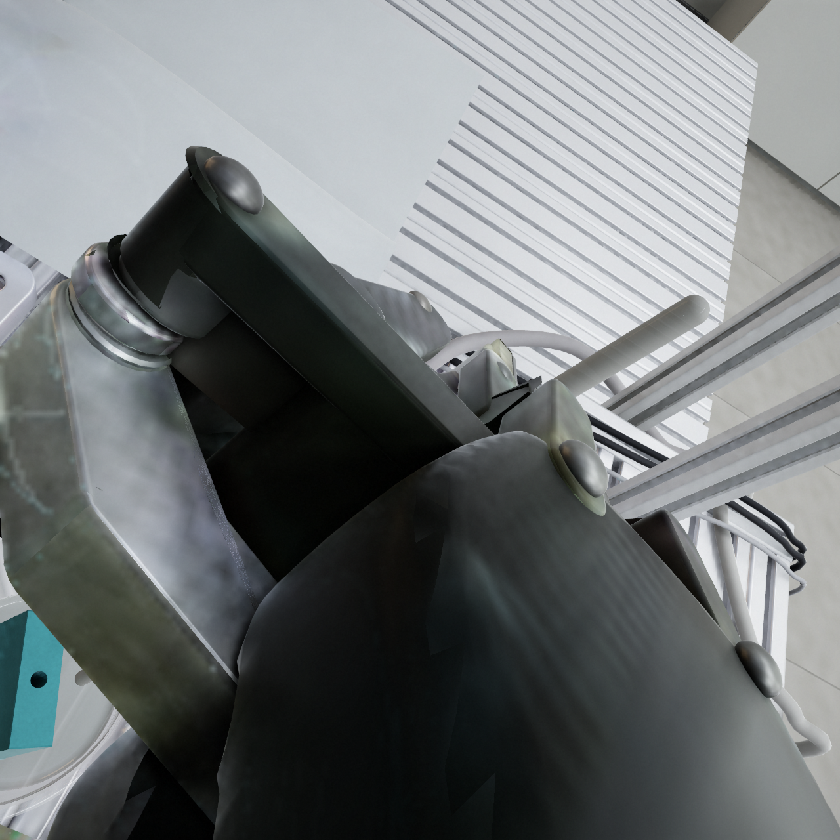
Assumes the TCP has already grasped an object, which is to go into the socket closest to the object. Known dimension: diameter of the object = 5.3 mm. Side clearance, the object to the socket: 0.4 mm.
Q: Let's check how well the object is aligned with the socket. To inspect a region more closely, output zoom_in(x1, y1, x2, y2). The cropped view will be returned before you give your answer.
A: zoom_in(0, 660, 100, 760)
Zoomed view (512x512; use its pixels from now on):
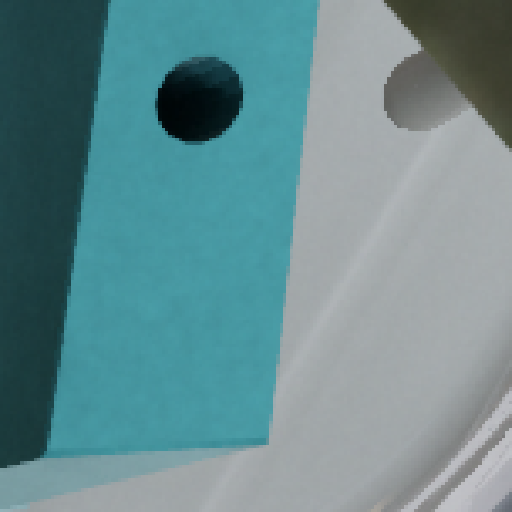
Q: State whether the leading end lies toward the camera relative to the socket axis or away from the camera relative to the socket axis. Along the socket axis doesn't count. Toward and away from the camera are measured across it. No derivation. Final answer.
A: away
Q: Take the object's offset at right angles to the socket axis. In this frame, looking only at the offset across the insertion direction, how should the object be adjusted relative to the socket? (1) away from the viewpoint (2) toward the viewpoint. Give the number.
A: 2
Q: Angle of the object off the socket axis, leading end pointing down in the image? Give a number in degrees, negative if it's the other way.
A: 6.0
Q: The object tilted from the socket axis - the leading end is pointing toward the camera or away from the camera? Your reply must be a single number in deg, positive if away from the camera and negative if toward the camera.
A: 1.7
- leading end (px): (408, 101)
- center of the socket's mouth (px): (199, 99)
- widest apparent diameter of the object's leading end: 72 px
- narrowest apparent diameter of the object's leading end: 66 px
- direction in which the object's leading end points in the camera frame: [-0.70, 0.47, 0.54]
